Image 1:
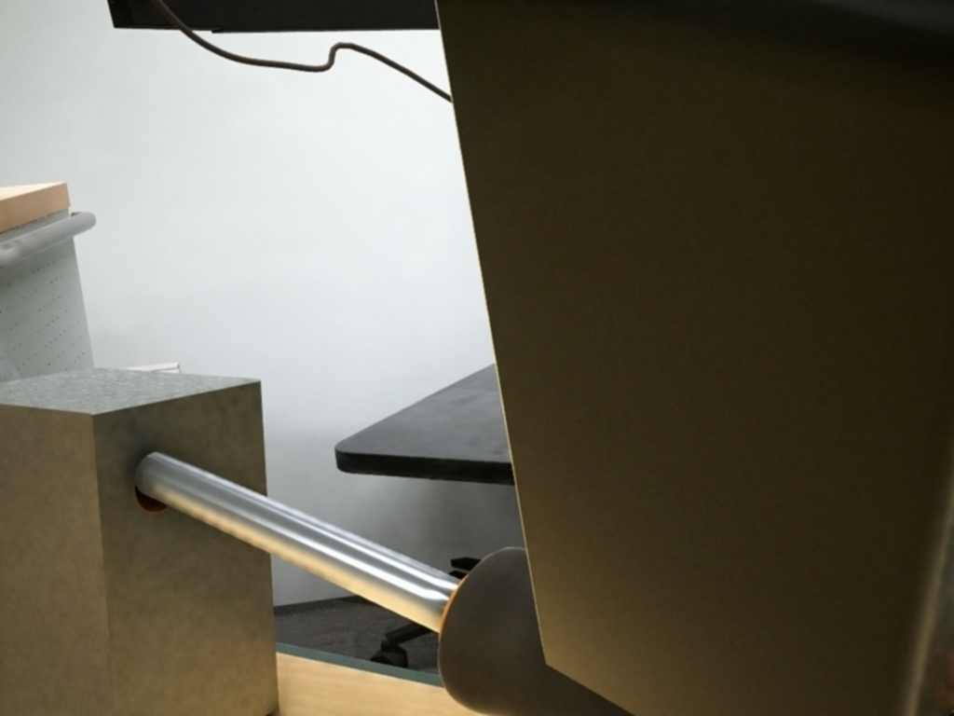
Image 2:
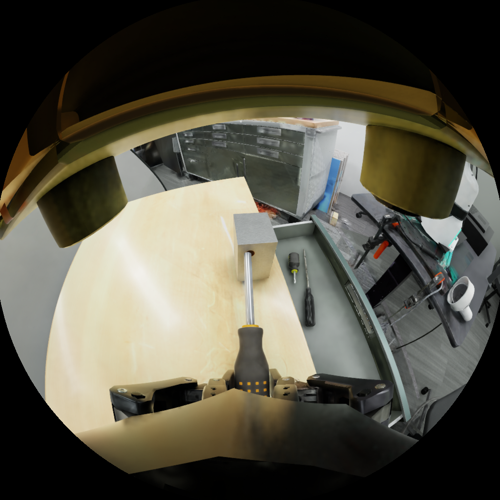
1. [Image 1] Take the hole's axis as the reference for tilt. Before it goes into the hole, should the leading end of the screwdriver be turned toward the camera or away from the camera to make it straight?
toward
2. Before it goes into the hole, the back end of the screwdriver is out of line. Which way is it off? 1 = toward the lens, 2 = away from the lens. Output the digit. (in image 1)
1
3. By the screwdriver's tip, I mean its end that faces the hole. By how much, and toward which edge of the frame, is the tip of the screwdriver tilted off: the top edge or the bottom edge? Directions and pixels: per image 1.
10° toward the top edge
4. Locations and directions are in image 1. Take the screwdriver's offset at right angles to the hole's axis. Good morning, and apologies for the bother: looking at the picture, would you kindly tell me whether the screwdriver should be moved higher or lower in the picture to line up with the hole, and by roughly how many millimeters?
Lower, by 2.0 mm
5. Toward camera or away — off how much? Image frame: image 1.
3.8 mm toward the camera.
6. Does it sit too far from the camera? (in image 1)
No.
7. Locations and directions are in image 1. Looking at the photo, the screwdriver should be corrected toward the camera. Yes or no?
No
